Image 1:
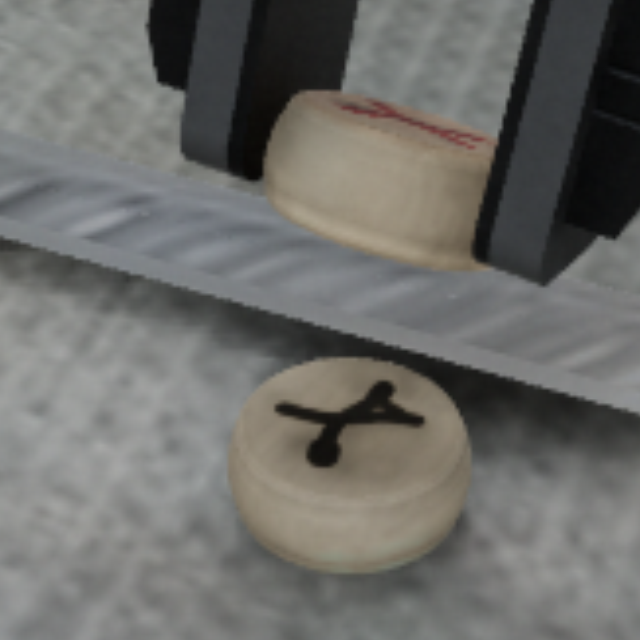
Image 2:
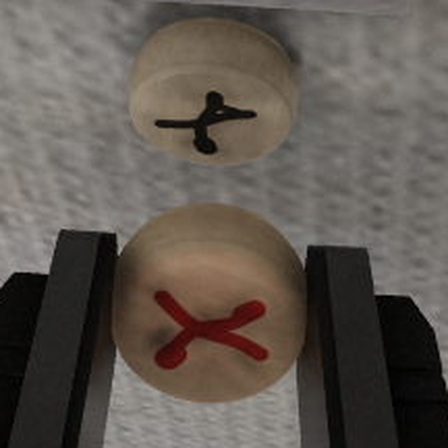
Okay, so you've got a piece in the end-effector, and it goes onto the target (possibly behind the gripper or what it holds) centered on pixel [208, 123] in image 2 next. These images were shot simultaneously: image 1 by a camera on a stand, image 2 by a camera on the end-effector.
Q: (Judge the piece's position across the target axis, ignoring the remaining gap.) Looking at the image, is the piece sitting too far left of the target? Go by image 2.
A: No
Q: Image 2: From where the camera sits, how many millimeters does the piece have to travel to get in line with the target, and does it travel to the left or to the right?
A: 3 mm, to the left
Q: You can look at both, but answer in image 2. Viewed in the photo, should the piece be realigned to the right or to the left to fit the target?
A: Left
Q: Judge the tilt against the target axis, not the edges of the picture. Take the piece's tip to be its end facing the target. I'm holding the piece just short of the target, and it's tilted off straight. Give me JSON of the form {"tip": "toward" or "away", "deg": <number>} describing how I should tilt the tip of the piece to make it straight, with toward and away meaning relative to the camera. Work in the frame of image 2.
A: {"tip": "toward", "deg": 27}
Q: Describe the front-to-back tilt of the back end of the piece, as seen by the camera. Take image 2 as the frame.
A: Leaning toward the camera
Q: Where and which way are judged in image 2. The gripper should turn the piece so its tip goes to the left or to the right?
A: So the tip goes to the right.
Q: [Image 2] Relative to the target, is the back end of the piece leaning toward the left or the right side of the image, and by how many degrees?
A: Toward the right side, 2 degrees
